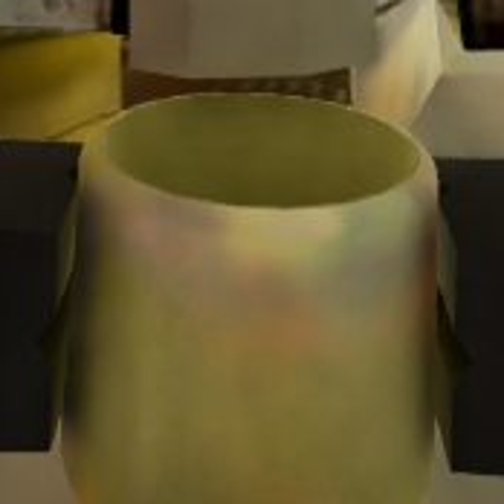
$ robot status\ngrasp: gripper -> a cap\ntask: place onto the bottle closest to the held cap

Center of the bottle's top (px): (256,57)
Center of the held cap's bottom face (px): (258,139)
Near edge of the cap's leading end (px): (259,218)
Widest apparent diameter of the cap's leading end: 357 px
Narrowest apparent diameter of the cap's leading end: 129 px
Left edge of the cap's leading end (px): (83,131)
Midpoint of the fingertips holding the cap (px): (254,210)
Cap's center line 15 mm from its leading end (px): (251,313)
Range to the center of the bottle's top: 9.6 cm
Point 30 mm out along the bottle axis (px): (268,377)
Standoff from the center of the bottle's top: 5.9 mm
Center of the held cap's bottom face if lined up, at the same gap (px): (258,115)
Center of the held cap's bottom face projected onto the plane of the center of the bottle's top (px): (255,73)
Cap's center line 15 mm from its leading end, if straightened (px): (265,321)

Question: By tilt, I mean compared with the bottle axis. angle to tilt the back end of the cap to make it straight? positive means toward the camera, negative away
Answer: +6°

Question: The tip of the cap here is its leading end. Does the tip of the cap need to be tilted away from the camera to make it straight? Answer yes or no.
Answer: yes

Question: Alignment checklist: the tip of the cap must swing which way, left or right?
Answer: left

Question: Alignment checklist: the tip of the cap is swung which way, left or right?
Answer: right

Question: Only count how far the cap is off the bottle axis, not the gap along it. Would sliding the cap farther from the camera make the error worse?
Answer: No

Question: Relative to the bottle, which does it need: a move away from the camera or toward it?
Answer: away
